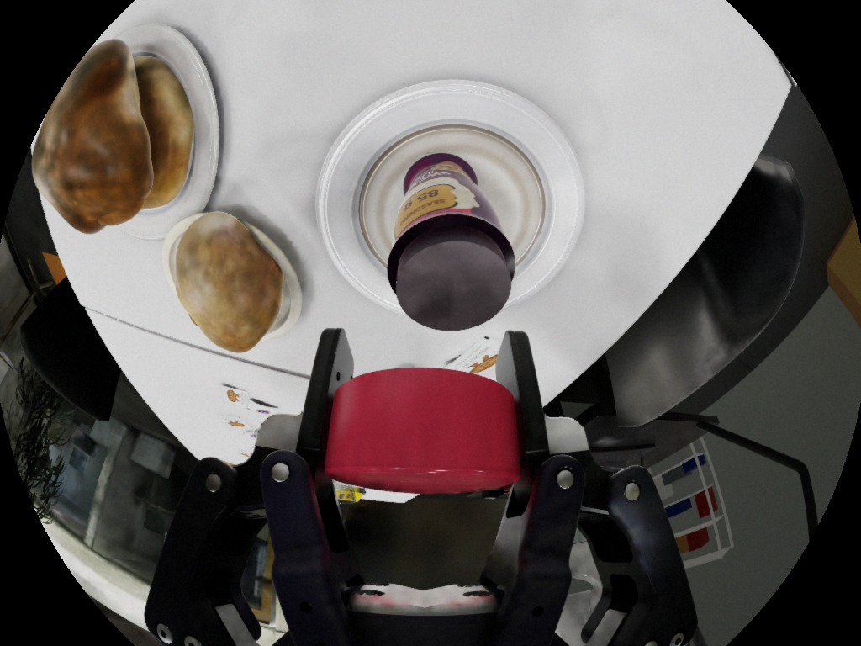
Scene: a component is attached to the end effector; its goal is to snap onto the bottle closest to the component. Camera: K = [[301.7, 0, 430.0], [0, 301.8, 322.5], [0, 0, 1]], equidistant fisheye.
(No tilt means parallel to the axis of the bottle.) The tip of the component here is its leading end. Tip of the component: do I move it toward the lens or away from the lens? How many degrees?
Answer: Away from the lens, 7°
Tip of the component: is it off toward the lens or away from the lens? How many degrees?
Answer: Toward the lens, 7°
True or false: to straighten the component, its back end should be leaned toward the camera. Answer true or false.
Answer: true
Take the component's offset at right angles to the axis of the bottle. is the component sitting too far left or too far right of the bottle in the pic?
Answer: too far left
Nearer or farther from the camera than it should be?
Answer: farther
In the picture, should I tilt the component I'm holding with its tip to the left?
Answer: Yes
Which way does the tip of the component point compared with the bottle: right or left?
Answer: Right
